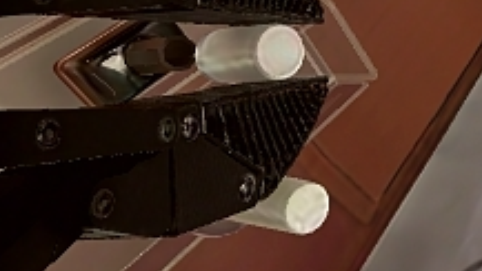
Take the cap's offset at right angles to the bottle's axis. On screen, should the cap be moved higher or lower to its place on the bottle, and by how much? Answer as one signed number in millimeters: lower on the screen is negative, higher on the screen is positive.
+2.1 mm

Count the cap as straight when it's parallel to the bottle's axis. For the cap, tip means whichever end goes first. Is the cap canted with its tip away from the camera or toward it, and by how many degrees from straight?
Tip toward the camera, 5.2°

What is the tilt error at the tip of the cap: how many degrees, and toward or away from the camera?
5.2° toward the camera

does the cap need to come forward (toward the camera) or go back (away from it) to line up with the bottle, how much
forward, 3.4 mm

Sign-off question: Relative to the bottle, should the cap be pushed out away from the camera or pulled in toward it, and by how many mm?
In toward the camera, 3.4 mm

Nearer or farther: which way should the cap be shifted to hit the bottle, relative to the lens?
Nearer
